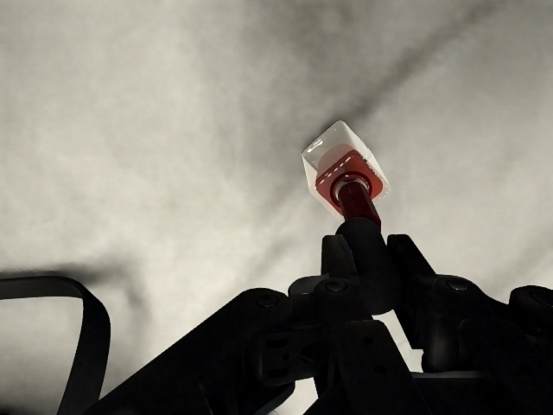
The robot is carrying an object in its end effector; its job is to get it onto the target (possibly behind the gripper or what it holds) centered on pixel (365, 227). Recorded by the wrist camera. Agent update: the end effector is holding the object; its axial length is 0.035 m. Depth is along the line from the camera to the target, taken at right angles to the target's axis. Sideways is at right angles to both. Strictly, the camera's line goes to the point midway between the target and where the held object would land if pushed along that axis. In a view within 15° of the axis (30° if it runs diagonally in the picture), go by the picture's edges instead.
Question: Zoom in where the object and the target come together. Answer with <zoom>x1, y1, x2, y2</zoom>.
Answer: <zoom>290, 190, 410, 310</zoom>
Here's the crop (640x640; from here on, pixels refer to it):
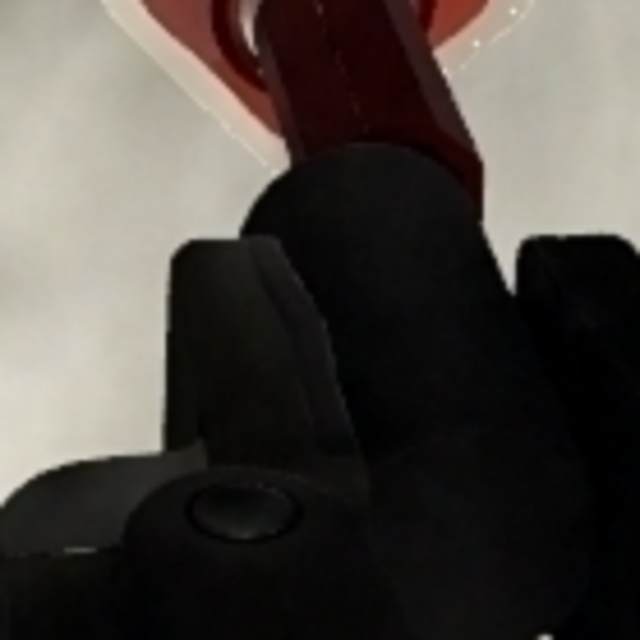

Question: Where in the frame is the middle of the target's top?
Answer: [398, 200]

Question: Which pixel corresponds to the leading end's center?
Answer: [357, 249]

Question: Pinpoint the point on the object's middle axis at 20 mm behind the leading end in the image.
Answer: [411, 412]

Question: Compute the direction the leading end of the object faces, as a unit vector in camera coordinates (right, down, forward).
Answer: [-0.02, -0.45, 0.89]

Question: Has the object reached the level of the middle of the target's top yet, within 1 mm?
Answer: no

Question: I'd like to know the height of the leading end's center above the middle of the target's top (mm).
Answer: 4.3

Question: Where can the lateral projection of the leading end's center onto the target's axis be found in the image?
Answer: [410, 232]

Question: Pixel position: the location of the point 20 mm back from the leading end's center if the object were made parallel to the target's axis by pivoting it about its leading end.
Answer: [414, 416]

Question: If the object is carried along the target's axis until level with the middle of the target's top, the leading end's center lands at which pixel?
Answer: [346, 218]

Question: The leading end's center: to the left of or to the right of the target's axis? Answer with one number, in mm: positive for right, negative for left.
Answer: -3.8

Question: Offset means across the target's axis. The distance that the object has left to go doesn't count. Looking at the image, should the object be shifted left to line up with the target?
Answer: No
